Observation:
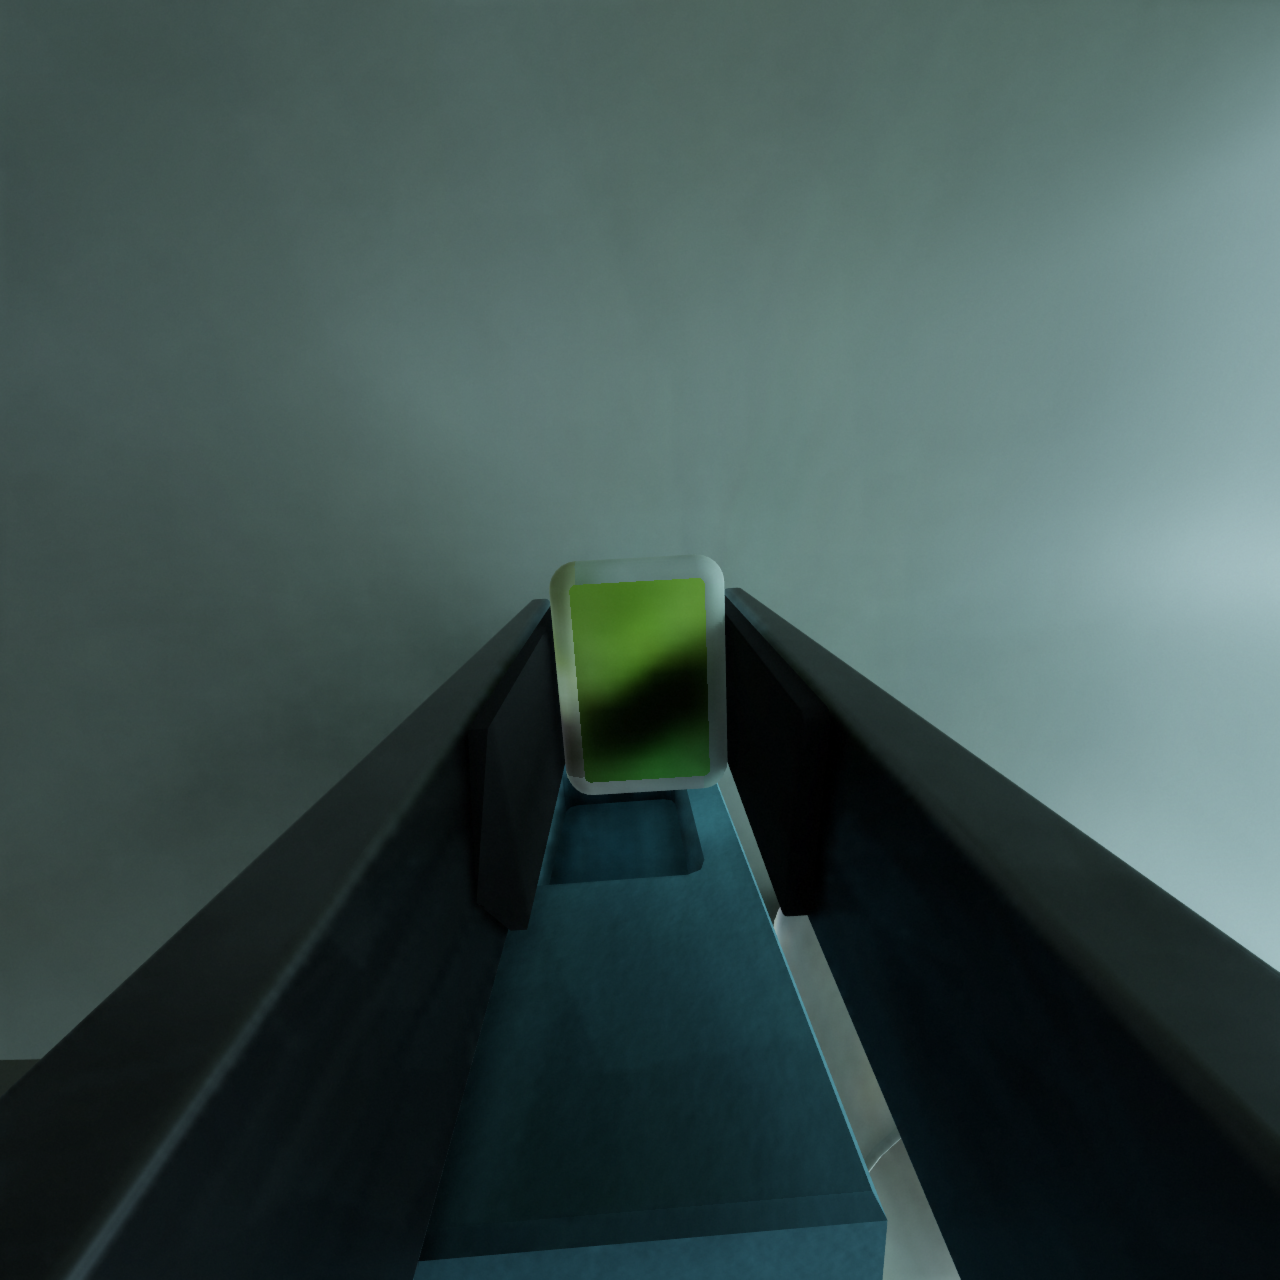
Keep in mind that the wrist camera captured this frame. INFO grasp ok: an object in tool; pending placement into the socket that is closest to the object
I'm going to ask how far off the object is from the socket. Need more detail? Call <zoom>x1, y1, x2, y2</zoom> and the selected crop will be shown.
<zoom>410, 370, 990, 950</zoom>
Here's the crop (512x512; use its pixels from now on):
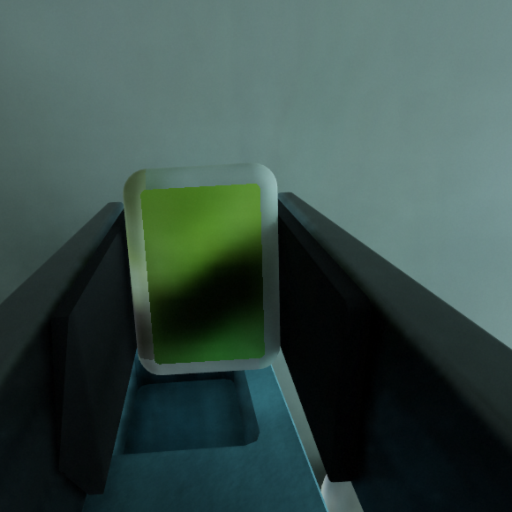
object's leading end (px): (206, 321)
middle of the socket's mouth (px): (178, 363)
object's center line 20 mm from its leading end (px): (202, 252)
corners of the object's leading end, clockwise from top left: (166, 291), (242, 286), (276, 372), (144, 380)
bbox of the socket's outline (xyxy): [81, 313, 262, 457]
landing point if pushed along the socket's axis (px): (208, 352)
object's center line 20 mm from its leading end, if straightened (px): (202, 253)

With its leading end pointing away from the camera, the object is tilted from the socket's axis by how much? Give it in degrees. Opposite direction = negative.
-1

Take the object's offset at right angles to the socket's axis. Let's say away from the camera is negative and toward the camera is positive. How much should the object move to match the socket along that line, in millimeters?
+4 mm

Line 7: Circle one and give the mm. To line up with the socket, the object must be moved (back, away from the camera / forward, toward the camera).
Forward, toward the camera, 4 mm

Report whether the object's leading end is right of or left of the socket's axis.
right

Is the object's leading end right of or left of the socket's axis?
right

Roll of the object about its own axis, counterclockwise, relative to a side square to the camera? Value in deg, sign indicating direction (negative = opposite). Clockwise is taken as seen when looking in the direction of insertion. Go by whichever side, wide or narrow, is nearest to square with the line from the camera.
0
